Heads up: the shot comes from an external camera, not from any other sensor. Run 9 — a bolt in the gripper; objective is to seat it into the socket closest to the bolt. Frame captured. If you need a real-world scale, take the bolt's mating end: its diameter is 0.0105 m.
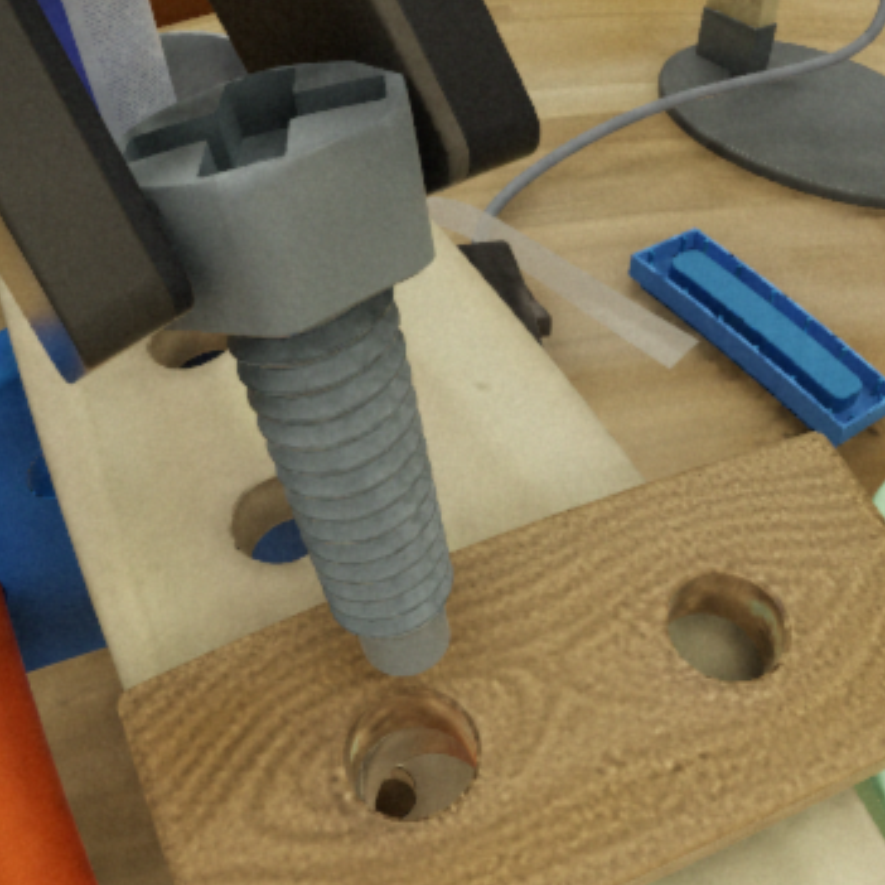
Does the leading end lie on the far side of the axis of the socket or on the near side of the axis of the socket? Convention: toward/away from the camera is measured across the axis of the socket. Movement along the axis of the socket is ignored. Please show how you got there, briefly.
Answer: Leading end at (407, 642), socket at (409, 752)
Gap along the axis ≈ 6.3 mm
Pushed straight in, it lands at (412, 670)
Its miss has a component of 79.1 px to the far side
Scale that way ≈ 9.21 px/mm
Offset = 79.1 / 9.21 = 8.6 mm
Final answer: far side

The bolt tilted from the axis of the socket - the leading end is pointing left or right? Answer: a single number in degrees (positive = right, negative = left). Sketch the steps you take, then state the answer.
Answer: Leading end at (407, 642)
50 mm back along its center line: (260, 147)
If it were straight, that would be at (330, 198)
The difference has a component of 60.7 px left
At about 19.18 px/mm, that's 60.7 / 19.18 = 3.2 mm
Its top leans asin(3.2 / 50) = 4° that way, so its leading end points right
Final answer: +4

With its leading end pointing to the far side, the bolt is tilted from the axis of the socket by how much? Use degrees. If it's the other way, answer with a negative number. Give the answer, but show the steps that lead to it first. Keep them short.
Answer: Leading end at (407, 642)
50 mm back along its center line: (260, 147)
If it were straight, that would be at (330, 198)
The difference has a component of 74.6 px to the far side
At about 9.29 px/mm, that's 74.6 / 9.29 = 8.0 mm
Its top leans asin(8.0 / 50) = 9° that way, so its leading end points to the near side
Final answer: -9

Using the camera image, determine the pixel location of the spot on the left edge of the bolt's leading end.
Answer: (364, 653)

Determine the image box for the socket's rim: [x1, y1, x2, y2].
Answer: [342, 690, 476, 817]

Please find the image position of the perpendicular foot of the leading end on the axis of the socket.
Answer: (403, 728)

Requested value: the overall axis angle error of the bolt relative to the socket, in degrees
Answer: 10
